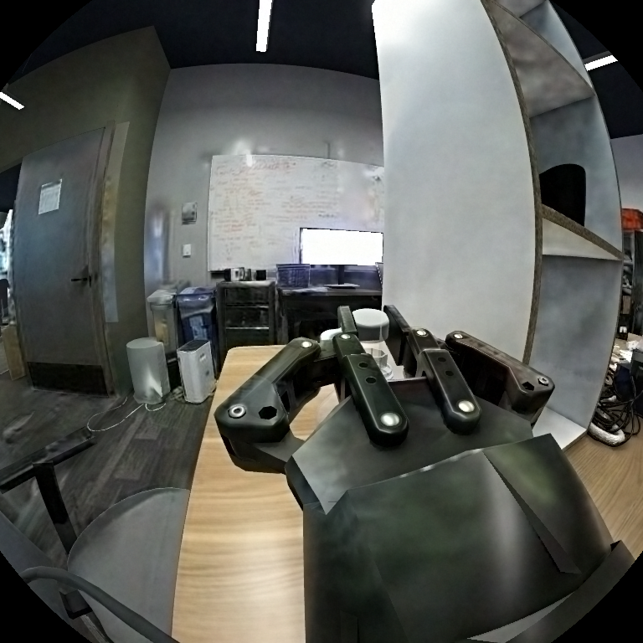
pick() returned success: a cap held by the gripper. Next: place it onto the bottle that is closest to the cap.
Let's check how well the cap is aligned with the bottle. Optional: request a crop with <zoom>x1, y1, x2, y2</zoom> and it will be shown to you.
<zoom>310, 290, 410, 390</zoom>
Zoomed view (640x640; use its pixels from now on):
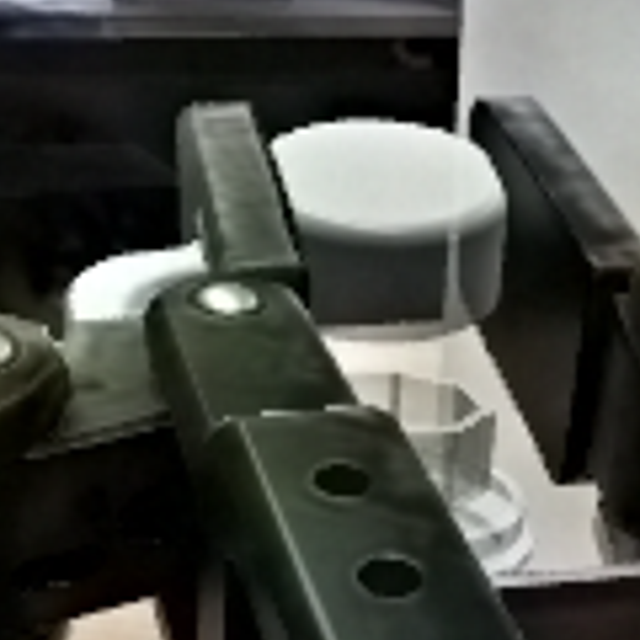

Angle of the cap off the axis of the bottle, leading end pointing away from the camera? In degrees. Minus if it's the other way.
15

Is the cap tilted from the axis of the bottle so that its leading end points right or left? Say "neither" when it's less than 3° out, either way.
neither

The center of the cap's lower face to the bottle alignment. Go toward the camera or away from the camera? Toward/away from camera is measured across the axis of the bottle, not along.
toward

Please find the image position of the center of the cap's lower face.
(372, 275)

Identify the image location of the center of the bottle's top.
(386, 399)

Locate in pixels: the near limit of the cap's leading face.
(367, 343)

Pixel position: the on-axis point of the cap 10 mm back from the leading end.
(378, 182)

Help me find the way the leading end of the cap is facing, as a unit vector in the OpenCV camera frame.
[0.03, 0.89, 0.45]

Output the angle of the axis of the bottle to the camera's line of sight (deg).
72°

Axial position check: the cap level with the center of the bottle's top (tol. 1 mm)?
no

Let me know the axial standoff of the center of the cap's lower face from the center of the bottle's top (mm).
8.9 mm

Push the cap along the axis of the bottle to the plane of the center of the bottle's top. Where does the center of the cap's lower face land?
(367, 363)

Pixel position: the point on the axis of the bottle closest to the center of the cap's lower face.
(393, 306)
